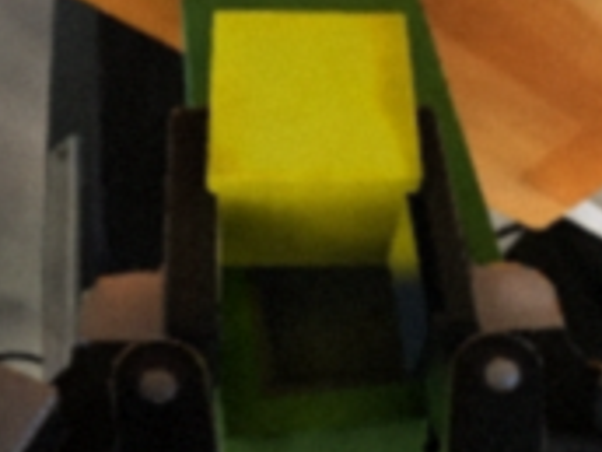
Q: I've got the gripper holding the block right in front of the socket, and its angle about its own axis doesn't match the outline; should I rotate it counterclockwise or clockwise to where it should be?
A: Rotate it 6° counterclockwise.
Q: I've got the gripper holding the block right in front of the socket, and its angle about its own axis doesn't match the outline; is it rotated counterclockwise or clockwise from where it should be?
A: It's rotated 6° clockwise from where it should be.
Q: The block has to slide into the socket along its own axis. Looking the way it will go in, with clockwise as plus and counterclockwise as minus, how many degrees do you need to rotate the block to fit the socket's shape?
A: -6°
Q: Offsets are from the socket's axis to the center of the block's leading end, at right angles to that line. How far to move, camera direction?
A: 14.2 mm toward the camera.
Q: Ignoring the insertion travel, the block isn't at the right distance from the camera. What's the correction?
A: Bring it closer to the camera.
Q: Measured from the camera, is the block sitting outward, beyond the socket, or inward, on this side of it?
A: Outward
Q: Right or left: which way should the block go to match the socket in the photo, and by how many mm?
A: Right, 12.0 mm
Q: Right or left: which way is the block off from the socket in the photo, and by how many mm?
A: Left, 12.0 mm
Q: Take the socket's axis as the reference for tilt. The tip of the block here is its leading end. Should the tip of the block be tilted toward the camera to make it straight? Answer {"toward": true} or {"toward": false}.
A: {"toward": true}
